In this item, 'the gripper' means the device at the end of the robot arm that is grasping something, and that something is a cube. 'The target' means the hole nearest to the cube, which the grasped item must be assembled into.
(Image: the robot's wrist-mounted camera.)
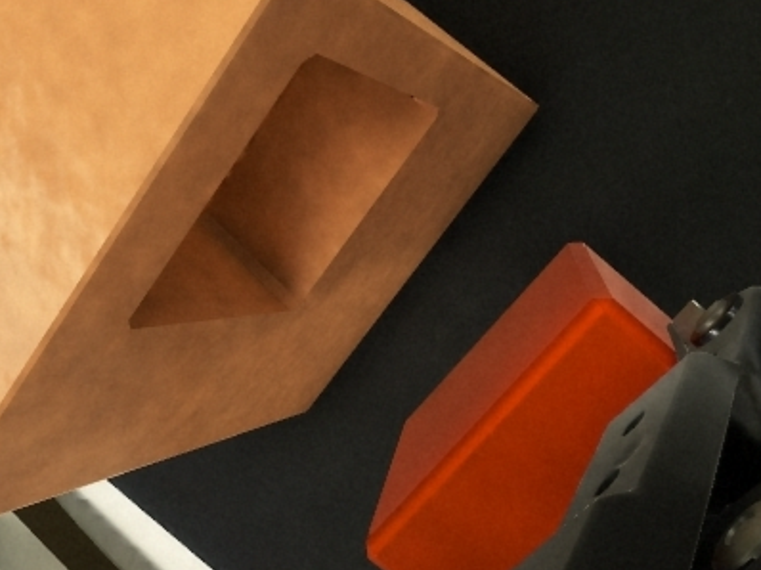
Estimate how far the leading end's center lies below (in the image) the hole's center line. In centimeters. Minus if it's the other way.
0.0

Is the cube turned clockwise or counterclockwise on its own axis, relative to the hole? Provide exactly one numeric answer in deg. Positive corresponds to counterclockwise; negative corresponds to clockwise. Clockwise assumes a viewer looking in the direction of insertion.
-3

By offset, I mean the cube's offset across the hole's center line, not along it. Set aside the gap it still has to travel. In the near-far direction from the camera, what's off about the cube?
It's too far from the camera.

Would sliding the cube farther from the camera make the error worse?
Yes

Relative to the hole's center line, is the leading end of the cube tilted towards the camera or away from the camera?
towards

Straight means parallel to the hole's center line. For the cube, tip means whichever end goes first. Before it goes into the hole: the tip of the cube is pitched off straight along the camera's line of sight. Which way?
Toward the lens

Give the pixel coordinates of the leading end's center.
[480, 372]

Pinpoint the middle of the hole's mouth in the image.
[301, 206]

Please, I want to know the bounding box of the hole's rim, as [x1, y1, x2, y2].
[121, 50, 442, 330]

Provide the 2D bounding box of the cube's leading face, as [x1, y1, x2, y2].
[357, 235, 600, 553]

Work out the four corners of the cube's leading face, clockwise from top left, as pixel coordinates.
[572, 235], [600, 292], [357, 553], [401, 424]

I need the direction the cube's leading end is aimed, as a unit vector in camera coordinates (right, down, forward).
[-0.76, -0.65, -0.07]

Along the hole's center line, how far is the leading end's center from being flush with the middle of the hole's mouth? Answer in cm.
4.1 cm

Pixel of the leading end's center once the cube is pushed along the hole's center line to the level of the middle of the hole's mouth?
[304, 211]

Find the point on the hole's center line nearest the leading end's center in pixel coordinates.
[479, 369]

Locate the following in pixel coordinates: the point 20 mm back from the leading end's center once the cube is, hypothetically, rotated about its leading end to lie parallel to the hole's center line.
[575, 459]

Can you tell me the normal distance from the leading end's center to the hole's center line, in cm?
0.2 cm
